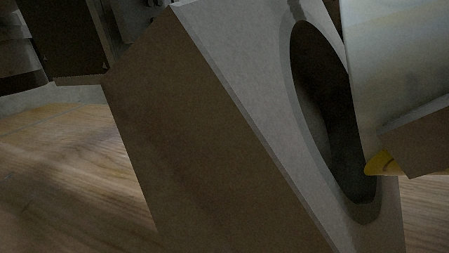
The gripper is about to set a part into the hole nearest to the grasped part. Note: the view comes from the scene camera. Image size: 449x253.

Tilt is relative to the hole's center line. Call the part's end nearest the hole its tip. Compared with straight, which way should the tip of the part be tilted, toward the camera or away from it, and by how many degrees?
Away from the camera, 9°

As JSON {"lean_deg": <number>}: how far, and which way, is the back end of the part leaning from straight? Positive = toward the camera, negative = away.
{"lean_deg": -9}

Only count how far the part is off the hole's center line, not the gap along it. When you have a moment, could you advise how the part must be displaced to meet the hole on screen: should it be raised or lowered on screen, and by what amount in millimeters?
Lowered, 7.9 mm

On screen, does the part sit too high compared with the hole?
Yes

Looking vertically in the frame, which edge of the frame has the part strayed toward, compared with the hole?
The top edge

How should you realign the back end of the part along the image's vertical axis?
Tilt it up

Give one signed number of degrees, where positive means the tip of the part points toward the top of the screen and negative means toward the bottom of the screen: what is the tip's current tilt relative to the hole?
12
